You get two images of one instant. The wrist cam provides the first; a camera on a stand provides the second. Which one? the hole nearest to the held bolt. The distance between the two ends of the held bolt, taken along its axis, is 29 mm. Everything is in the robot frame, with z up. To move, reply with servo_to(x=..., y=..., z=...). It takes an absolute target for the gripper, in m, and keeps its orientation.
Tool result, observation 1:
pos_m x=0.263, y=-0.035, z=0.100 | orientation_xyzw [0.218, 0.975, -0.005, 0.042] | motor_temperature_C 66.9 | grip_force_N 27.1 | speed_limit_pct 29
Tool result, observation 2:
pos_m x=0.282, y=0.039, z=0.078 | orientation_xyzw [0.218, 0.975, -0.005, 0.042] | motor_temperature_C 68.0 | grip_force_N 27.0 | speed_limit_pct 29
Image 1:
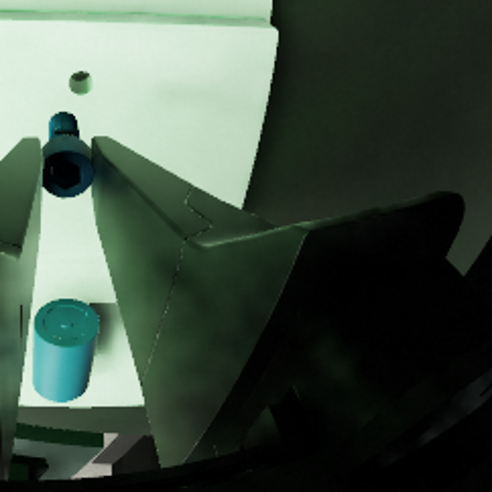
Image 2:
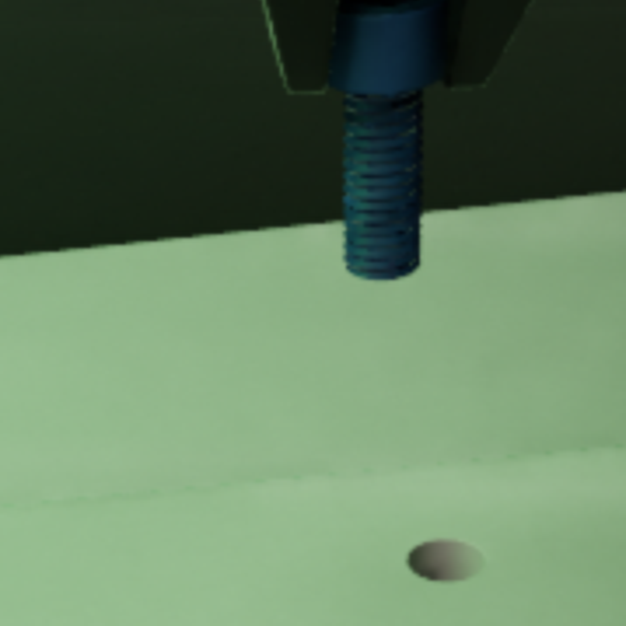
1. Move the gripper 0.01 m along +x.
servo_to(x=0.292, y=0.039, z=0.078)
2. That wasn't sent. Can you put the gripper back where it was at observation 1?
servo_to(x=0.263, y=-0.035, z=0.100)
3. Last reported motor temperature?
68.0 C
